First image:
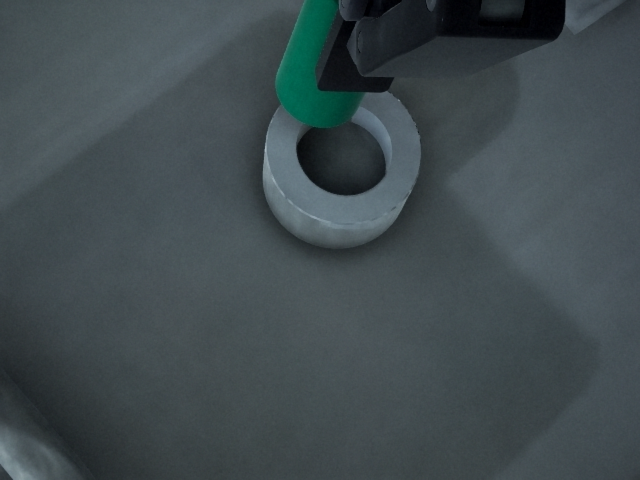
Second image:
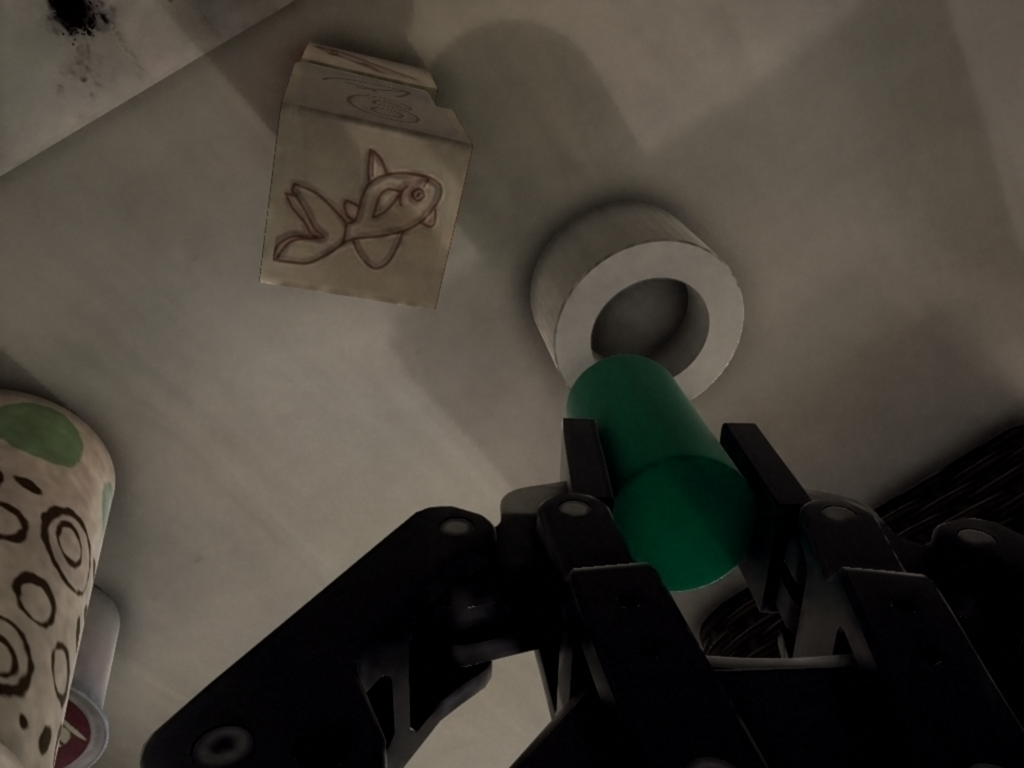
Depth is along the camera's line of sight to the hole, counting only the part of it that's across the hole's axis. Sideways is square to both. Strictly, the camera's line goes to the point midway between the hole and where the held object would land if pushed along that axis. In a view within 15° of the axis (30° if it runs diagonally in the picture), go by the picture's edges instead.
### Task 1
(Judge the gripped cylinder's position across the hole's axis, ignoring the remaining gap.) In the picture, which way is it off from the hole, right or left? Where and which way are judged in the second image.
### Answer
left
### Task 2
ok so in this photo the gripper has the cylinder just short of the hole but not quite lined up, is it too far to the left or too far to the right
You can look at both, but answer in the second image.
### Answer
too far to the left
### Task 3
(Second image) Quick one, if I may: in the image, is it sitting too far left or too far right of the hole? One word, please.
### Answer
left
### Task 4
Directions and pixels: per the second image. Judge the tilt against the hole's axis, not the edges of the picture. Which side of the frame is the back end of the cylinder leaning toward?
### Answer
Left
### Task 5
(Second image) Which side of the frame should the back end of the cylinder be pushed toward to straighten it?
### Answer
Right
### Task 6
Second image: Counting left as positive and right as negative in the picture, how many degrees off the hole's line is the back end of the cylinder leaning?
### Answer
2°
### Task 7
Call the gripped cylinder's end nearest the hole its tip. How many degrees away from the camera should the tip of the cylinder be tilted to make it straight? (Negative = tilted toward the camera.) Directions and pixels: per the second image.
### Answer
-13°
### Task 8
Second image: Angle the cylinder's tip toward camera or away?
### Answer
toward
